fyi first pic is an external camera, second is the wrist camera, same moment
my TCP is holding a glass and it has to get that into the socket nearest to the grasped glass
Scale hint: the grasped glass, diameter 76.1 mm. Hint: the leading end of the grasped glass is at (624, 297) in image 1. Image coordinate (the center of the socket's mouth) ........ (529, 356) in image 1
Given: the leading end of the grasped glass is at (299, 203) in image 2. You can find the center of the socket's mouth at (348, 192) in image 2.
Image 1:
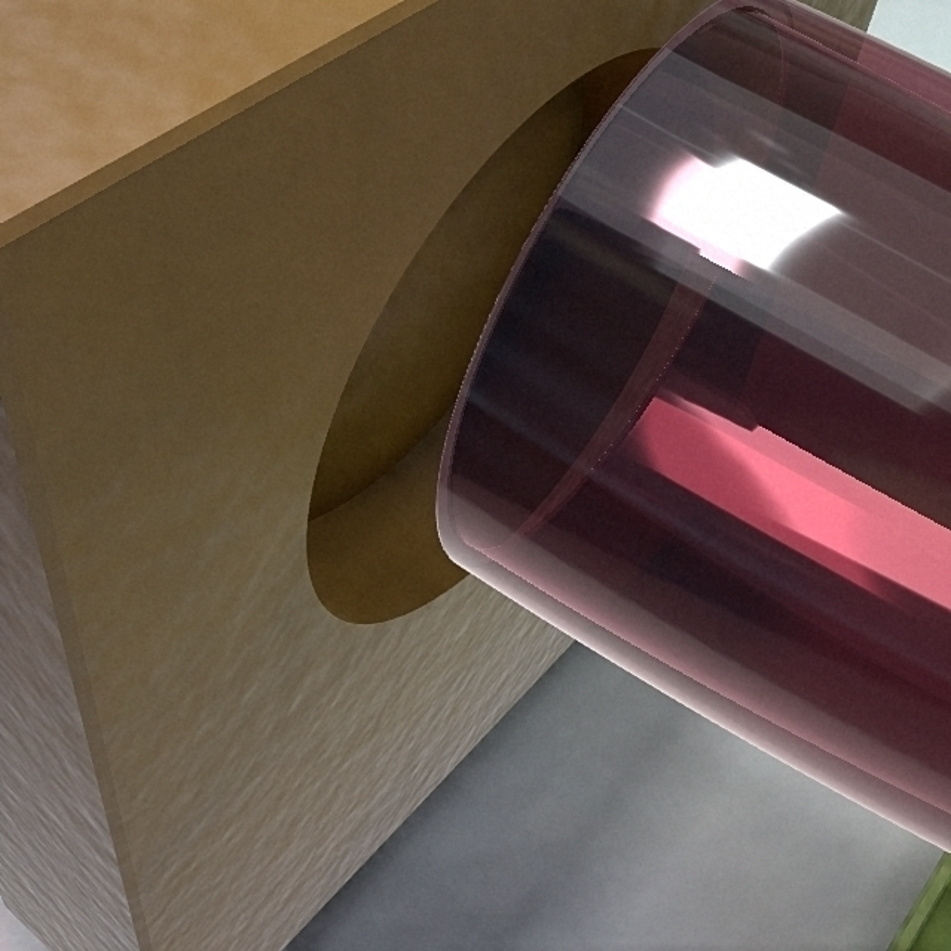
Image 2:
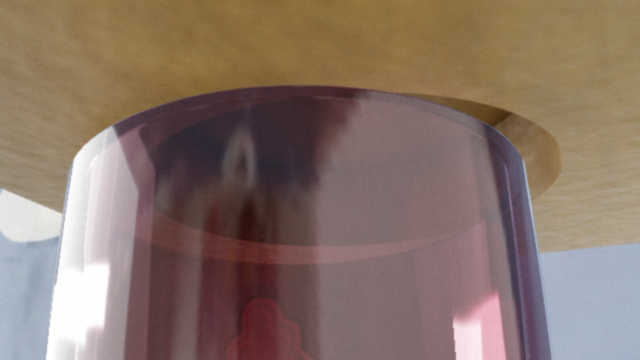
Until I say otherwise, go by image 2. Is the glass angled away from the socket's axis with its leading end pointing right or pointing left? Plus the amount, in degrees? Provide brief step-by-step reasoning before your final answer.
Leading end at (299, 203)
20 mm back along its center line: (301, 317)
If it were straight, that would be at (302, 318)
The difference has a component of 0.7 px left
At about 6.13 px/mm, that's 0.7 / 6.13 = 0.1 mm
Its rear end leans asin(0.1 / 20) = 0° that way
Answer: 0°

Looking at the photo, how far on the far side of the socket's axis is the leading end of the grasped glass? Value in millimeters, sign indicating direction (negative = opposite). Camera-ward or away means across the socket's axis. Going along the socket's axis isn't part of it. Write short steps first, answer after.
Image 2: leading end at (299, 203), socket at (348, 192)
Image 1: leading end at (624, 297), socket at (529, 356)
Let g be the gap along the axis, d the offset away from image 2's camera, and s the offset to the right in image 2
s ≈ -8.9 mm
In image 2 it looks 1.6 mm out along the axis: 0.94 g + 0.34 d + 0.01 s = 1.6
In image 1 it looks 5.9 mm out along the axis: 0.93 g - 0.32 d + 0.18 s = 5.9
Solving: g = 5.0 mm, d = -8.9 mm
Answer: -8.9

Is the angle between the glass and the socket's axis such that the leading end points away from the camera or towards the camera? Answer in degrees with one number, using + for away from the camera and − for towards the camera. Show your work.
If it were straight, the glass would be seen about 71° from end-on
It's seen about 68° from end-on
Its rear end leans 71 - 68 = 3° towards the camera, so its leading end points away from the camera
Answer: 3

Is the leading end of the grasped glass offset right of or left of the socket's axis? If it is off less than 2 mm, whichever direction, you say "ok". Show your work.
Leading end at (299, 203), socket at (348, 192)
Gap along the axis ≈ 5.1 mm
Pushed straight in, it lands at (299, 176)
Its miss has a component of 48.3 px left
Scale that way ≈ 5.42 px/mm
Offset = 48.3 / 5.42 = 8.9 mm
Answer: left
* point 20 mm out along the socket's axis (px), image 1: (665, 442)
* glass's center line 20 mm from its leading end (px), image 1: (769, 376)
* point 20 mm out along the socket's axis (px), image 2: (353, 296)
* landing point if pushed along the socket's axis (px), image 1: (591, 277)

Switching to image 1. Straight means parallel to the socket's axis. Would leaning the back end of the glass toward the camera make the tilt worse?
No
